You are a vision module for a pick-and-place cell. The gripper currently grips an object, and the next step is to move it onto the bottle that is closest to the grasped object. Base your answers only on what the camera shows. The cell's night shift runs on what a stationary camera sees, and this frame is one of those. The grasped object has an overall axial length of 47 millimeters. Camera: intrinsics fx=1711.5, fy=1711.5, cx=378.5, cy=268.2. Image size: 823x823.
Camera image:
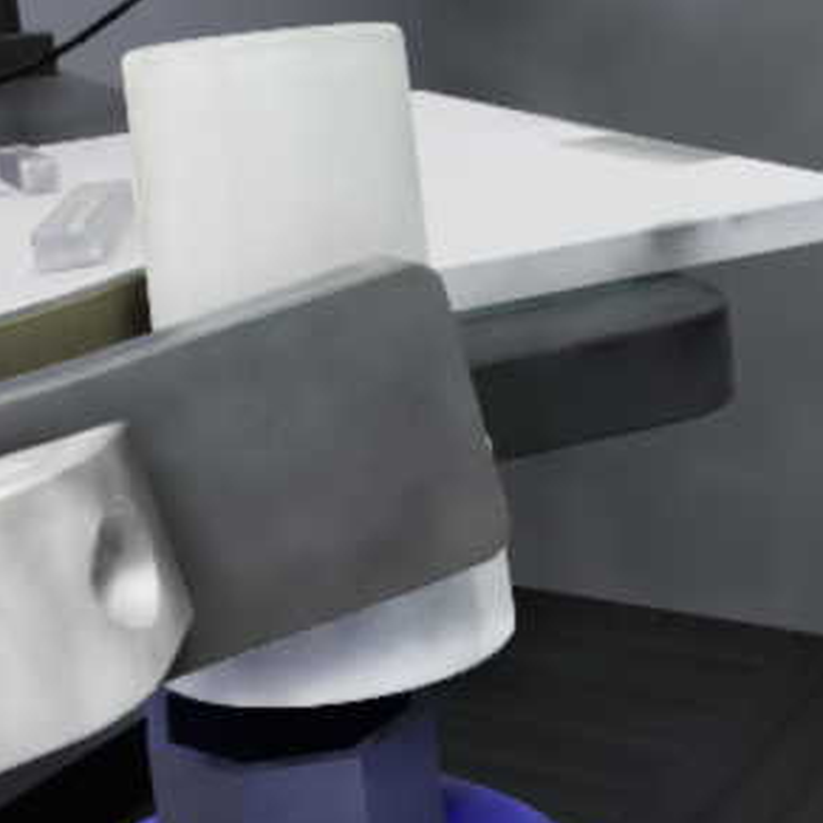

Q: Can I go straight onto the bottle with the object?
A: No. Swing the object's top 6° toward the camera, pivoting on its leading end. Shift the object 4 mm left and 1 mm toward the camera. Then push it straight on.
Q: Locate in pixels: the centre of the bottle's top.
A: (287, 700)
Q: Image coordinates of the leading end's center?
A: (332, 642)
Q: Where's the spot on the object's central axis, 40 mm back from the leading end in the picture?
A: (275, 131)
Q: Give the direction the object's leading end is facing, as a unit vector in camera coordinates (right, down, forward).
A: [0.11, 0.99, 0.09]
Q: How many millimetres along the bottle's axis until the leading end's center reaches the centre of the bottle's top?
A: 4 mm
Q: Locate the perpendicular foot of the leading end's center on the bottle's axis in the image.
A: (281, 653)
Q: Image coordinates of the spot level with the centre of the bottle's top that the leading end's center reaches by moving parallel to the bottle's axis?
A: (337, 688)
